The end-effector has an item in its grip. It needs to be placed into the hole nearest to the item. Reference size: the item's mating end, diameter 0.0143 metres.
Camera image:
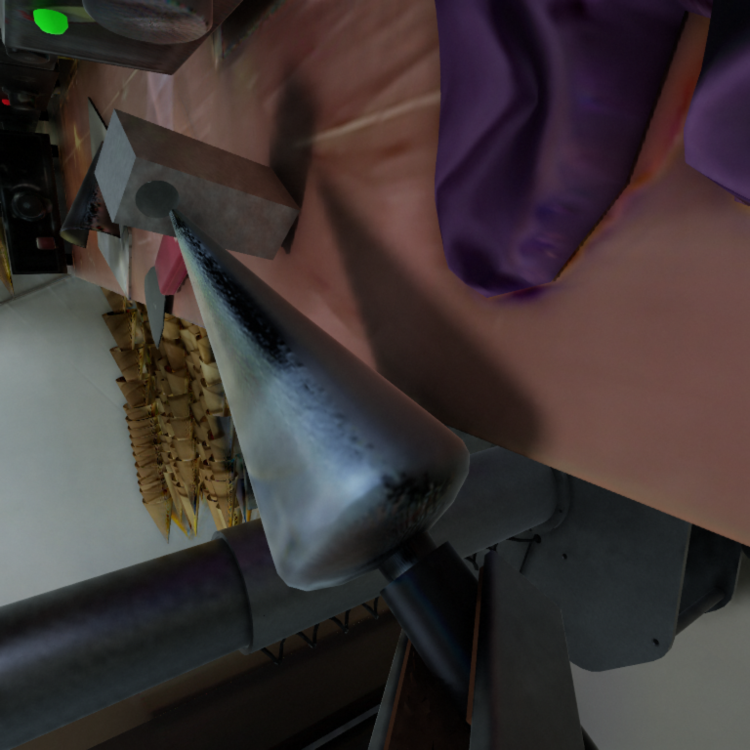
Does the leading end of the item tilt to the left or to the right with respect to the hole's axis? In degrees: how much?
7° left
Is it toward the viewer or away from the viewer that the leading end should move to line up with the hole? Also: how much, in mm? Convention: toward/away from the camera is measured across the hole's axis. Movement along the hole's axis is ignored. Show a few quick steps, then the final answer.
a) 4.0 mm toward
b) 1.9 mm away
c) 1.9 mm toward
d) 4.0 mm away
Leading end at [172, 209], hole at [157, 199]
Gap along the axis ≈ 2.9 mm
Pushed straight in, it lands at [170, 205]
Its miss has a component of 9.5 px away from the viewer
Scale that way ≈ 2.35 px/mm
Offset = 9.5 / 2.35 = 4.0 mm
Answer: a
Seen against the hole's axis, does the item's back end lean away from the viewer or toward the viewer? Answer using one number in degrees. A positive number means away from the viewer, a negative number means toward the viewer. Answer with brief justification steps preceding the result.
Leading end at [172, 209]
50 mm back along its center line: [233, 299]
If it were straight, that would be at [210, 291]
The difference has a component of 18.1 px away from the viewer
At about 2.13 px/mm, that's 18.1 / 2.13 = 8.5 mm
Its back end leans asin(8.5 / 50) = 10° that way, so its leading end points toward the viewer
Answer: 10
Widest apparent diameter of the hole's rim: 44 px
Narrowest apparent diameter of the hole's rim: 38 px
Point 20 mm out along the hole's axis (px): [171, 229]
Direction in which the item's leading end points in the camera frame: [-0.57, -0.75, 0.34]
